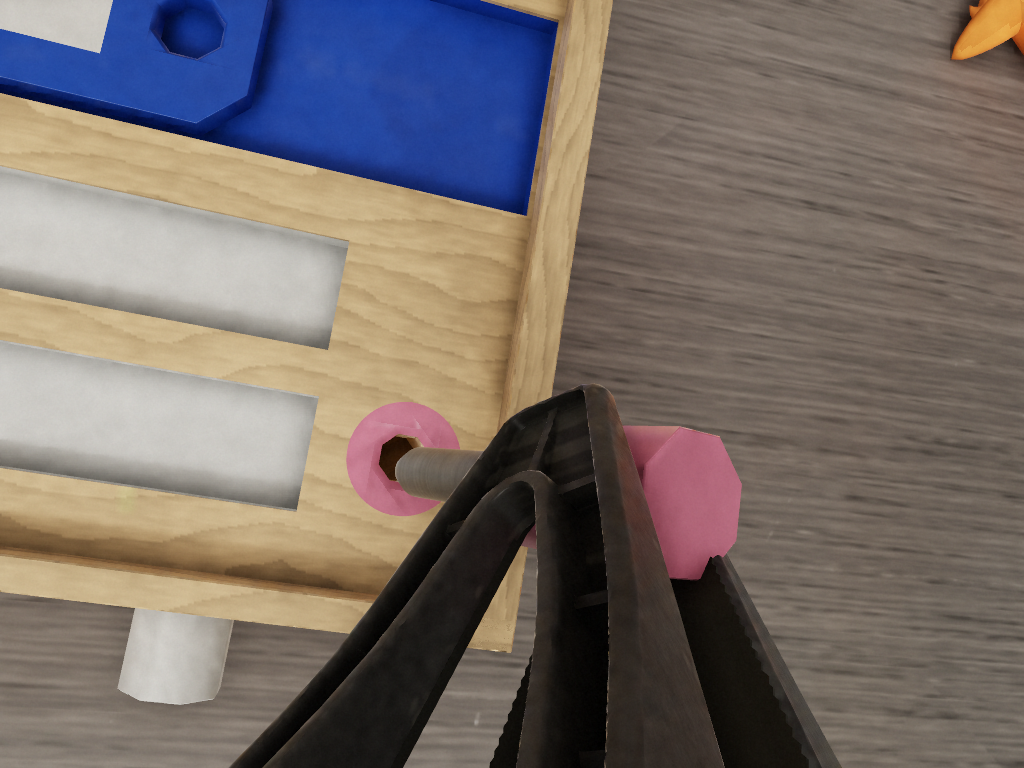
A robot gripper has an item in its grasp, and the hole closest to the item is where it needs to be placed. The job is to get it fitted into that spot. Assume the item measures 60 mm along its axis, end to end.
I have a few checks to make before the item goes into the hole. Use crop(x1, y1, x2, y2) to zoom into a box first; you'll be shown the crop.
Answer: crop(340, 380, 480, 520)
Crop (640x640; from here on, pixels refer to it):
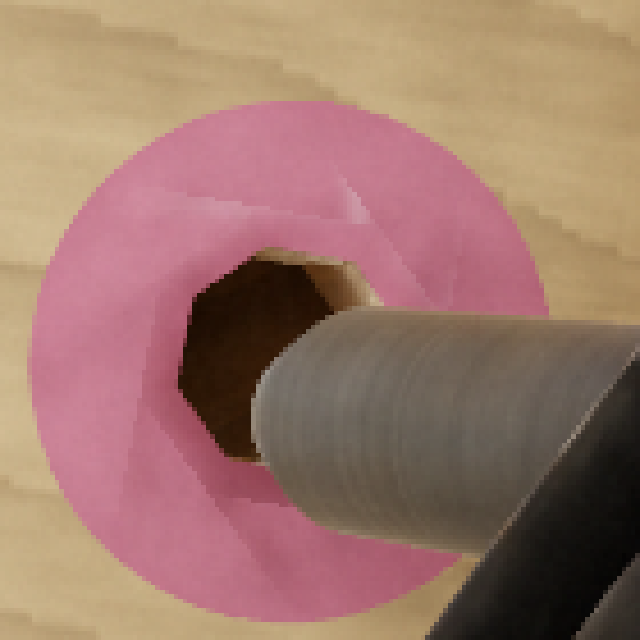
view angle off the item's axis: 29°
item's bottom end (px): [312, 414]
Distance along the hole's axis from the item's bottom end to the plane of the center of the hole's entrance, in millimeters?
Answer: Hard to tell from nearly end-on: roughly 16 to 32 mm. A side view would settle it.
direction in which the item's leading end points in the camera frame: [-0.59, 0.03, 0.81]
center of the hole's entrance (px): [294, 359]
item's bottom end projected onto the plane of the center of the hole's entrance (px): [268, 405]
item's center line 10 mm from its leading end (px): [456, 431]
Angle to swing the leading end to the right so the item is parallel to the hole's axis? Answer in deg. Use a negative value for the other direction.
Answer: +24
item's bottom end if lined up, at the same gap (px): [343, 359]
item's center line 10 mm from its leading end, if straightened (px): [337, 418]
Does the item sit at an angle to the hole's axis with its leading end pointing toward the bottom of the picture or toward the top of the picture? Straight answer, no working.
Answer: up
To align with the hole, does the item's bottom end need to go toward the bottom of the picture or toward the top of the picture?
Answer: up
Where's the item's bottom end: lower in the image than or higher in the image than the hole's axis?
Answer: lower
